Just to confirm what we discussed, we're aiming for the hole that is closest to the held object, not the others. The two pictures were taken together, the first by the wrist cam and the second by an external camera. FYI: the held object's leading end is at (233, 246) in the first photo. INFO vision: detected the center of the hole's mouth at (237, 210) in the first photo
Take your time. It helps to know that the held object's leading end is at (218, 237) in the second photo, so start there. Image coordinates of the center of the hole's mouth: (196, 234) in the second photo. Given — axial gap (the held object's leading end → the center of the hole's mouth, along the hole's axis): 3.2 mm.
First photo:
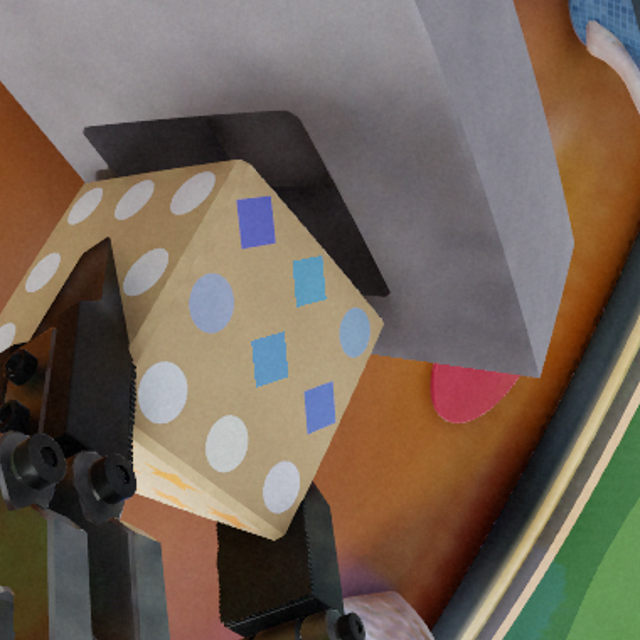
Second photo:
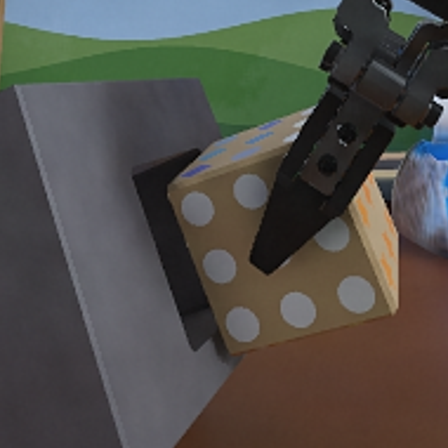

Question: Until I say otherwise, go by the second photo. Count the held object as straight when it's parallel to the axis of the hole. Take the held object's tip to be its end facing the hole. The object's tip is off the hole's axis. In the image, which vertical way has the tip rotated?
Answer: Up
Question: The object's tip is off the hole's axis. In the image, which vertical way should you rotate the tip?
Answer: Down
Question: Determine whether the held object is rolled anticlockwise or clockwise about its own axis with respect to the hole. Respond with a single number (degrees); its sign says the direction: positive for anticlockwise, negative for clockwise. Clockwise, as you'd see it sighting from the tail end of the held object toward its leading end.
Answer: 10
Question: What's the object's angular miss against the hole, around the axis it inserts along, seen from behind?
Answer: 10 degrees counterclockwise
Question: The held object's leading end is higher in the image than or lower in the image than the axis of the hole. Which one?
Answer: Lower
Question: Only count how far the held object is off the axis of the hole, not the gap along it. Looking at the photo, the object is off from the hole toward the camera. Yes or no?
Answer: No
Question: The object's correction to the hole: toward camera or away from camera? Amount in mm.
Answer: Toward camera, 8 mm.
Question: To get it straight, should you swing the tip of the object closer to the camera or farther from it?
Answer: farther
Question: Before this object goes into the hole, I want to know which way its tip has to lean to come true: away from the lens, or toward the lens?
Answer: Away from the lens
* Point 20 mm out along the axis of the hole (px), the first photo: (196, 286)
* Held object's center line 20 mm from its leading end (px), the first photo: (191, 322)
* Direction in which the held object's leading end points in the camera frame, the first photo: [0.45, -0.84, 0.30]
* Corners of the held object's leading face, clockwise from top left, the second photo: (161, 189), (211, 142), (264, 275), (227, 360)
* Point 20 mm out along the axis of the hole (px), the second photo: (248, 214)
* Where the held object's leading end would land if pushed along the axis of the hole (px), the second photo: (210, 240)
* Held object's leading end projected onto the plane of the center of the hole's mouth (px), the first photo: (239, 235)
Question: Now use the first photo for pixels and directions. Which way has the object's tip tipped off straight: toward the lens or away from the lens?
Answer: Toward the lens, by 4°.
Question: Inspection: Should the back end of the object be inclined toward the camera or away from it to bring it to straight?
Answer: The back end should be inclined 4° toward the camera.
